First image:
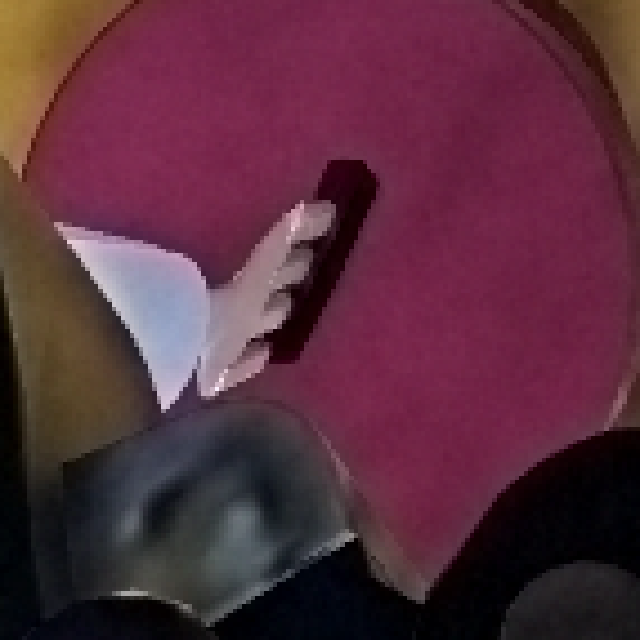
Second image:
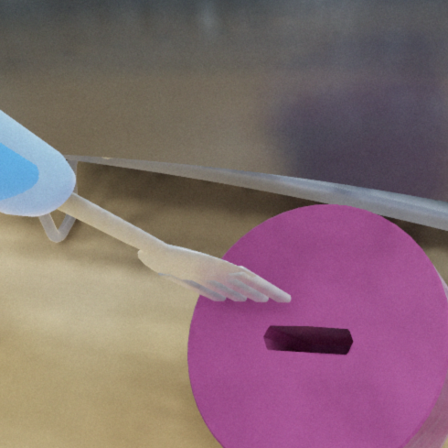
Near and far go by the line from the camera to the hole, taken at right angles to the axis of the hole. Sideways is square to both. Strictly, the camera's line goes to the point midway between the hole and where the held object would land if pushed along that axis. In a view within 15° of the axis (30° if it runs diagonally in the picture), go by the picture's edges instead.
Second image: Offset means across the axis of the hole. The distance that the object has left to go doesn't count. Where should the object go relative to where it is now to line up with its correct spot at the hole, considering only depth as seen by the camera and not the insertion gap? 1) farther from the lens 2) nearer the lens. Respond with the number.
2

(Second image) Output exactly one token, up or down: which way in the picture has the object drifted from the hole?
up
